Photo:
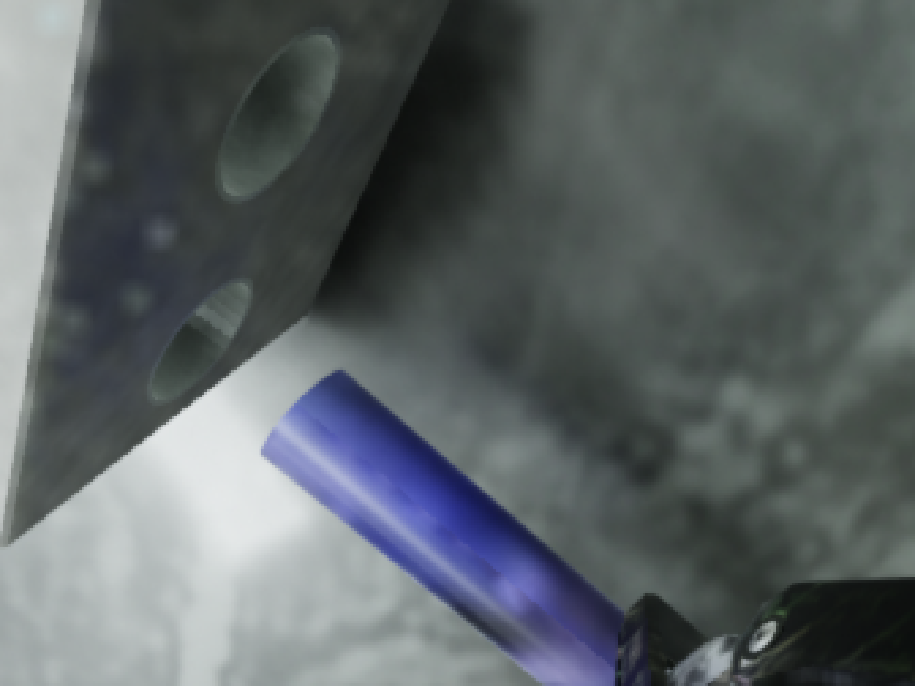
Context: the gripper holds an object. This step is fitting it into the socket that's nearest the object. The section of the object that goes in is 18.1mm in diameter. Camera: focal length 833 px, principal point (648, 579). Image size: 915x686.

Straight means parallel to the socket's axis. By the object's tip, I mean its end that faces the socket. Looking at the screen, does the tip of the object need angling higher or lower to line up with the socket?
Lower
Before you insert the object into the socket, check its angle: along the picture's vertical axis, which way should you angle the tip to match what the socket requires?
Down
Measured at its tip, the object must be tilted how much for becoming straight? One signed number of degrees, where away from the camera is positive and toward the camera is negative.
-4°
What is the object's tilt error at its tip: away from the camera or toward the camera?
The tip is off by 4° away from the camera.
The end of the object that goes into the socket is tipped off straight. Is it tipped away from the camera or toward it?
away
